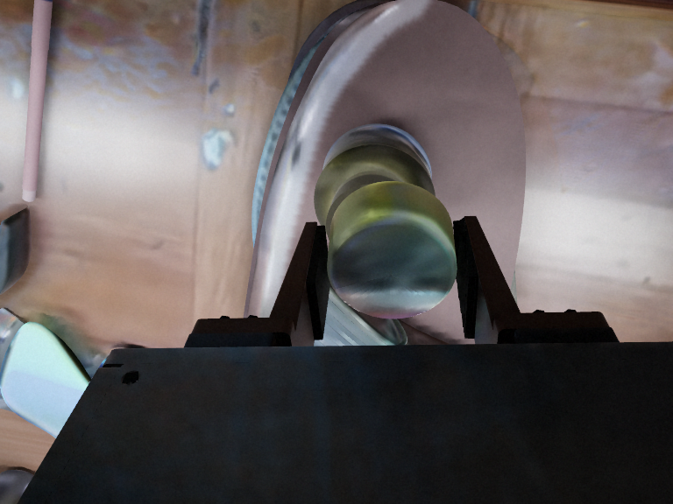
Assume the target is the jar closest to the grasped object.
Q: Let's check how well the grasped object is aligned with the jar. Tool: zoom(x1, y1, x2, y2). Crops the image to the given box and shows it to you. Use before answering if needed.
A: zoom(290, 110, 550, 370)
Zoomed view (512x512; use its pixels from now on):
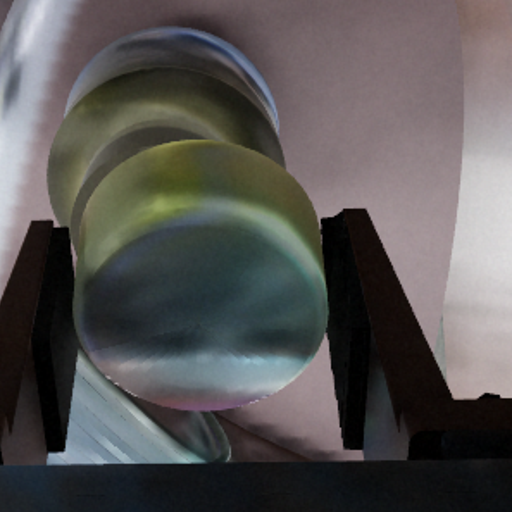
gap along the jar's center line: 15.8 mm
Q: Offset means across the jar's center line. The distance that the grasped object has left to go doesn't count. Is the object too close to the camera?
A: Yes.
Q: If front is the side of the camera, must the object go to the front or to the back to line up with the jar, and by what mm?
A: To the back, 3.3 mm.
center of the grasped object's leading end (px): [198, 247]
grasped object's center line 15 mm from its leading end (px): [199, 296]
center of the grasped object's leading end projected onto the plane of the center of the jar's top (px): [198, 218]
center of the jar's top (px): [161, 231]
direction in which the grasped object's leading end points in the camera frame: [0.07, -0.62, 0.78]
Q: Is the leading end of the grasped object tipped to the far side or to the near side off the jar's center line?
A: near side
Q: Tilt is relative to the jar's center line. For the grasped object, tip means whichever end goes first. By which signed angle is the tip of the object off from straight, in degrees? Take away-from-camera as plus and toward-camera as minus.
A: -14°
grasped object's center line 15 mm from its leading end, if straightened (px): [199, 279]
